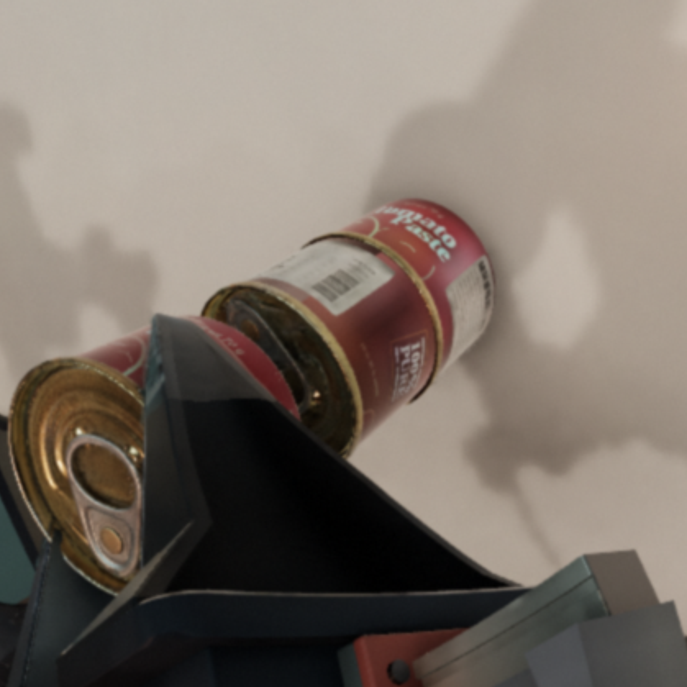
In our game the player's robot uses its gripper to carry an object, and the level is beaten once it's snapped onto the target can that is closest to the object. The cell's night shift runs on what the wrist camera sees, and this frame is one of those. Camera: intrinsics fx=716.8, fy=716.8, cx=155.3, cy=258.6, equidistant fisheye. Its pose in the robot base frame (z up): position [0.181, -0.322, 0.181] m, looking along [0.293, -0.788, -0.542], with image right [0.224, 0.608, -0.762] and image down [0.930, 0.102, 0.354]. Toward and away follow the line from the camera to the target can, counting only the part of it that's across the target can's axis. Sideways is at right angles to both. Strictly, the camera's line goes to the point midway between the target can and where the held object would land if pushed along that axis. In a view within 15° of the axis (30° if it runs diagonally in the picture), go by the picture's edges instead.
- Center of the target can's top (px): (269, 385)
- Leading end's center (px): (212, 421)
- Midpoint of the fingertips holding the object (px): (131, 410)
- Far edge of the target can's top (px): (222, 416)
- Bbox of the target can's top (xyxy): [196, 284, 356, 478]
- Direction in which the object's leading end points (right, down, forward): [0.65, -0.20, 0.73]
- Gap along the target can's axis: 20 mm
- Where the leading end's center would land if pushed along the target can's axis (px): (268, 383)
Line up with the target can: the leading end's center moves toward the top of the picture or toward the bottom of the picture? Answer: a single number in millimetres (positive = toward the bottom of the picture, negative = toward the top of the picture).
0
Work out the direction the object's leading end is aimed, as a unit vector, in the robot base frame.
[0.17, -0.21, -0.96]
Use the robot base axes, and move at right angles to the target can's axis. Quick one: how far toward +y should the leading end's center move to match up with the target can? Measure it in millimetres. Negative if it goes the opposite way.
0
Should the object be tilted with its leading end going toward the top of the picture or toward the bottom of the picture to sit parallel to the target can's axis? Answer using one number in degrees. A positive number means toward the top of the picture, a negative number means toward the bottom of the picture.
1
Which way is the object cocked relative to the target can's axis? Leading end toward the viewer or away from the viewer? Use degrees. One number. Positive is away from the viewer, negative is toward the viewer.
16
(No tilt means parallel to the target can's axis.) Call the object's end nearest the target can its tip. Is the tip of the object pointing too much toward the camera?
No
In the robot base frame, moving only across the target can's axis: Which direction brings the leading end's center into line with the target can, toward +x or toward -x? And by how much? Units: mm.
0 mm
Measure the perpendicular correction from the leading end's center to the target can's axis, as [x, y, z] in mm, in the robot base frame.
[0.4, 0.3, 0.0]
